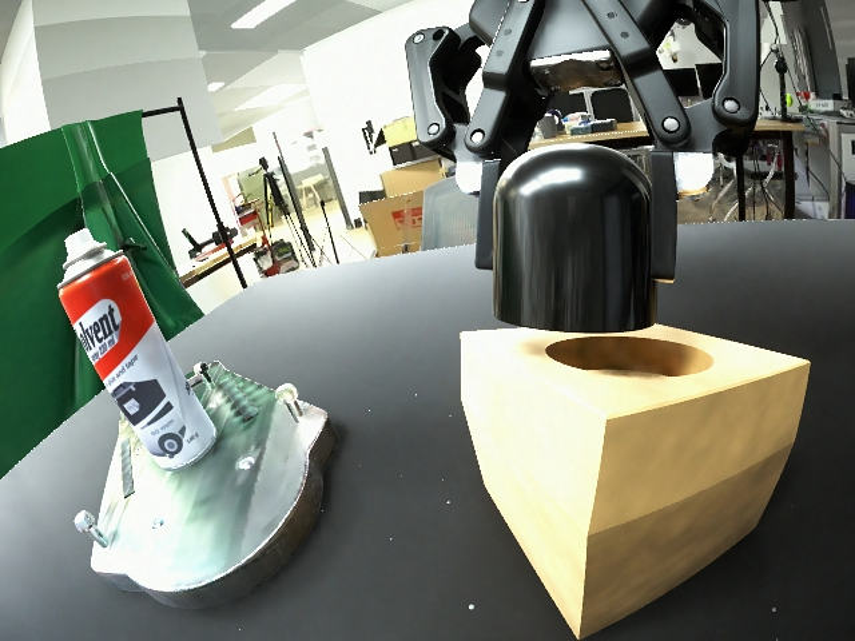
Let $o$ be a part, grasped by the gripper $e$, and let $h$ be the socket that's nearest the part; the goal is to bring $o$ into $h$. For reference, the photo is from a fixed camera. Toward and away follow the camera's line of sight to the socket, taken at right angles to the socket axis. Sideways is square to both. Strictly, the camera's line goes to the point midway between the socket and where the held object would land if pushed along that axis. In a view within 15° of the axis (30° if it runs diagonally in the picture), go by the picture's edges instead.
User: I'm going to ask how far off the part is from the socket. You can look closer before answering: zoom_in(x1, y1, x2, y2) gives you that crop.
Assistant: zoom_in(330, 0, 830, 500)
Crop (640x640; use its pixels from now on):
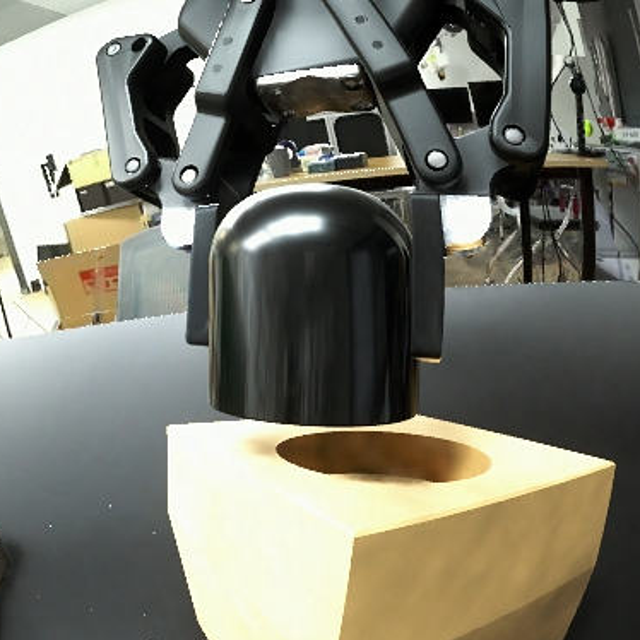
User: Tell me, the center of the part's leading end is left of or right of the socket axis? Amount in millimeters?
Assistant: left, 18.8 mm
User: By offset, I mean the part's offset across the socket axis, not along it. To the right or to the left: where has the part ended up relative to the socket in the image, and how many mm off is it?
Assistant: To the left, 18.8 mm
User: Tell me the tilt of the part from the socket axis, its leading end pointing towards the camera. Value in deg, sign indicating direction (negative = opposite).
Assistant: -2
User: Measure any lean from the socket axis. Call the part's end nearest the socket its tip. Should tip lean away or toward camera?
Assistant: toward
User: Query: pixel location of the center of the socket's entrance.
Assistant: (384, 451)
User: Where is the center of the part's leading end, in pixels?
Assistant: (312, 404)
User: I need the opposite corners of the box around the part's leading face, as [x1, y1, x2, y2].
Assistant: [207, 388, 417, 427]
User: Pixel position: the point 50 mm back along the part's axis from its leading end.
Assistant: (311, 201)
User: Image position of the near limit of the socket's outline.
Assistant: (391, 483)
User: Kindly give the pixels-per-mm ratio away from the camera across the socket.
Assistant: 0.9
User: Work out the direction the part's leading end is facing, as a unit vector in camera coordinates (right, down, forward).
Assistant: [0.02, 0.98, 0.19]
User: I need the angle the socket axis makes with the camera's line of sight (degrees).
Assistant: 77 degrees
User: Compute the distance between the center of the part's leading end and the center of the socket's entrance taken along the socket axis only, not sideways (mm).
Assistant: 10.9 mm
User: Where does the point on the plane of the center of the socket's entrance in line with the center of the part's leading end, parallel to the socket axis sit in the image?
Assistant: (311, 447)
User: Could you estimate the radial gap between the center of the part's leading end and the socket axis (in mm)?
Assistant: 18.8 mm
